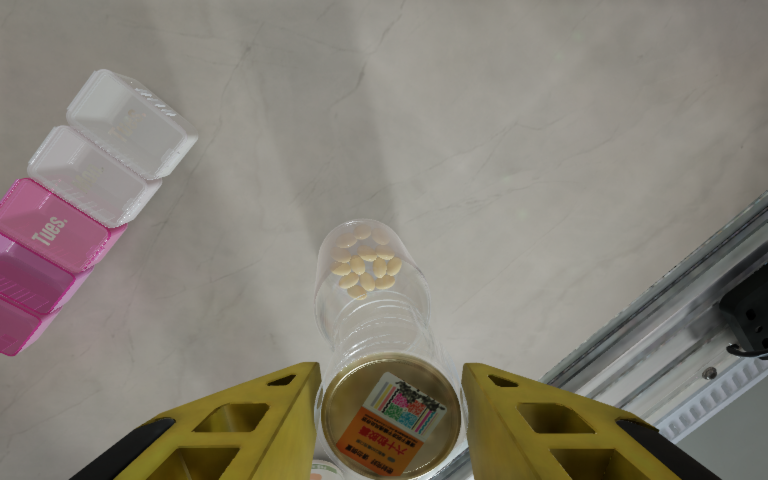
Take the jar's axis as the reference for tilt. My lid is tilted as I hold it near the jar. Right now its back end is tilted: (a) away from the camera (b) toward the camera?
b

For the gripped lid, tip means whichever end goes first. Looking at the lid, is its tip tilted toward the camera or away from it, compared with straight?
away

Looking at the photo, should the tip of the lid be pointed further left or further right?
It should be pointed further left.

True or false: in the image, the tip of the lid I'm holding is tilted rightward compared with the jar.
True
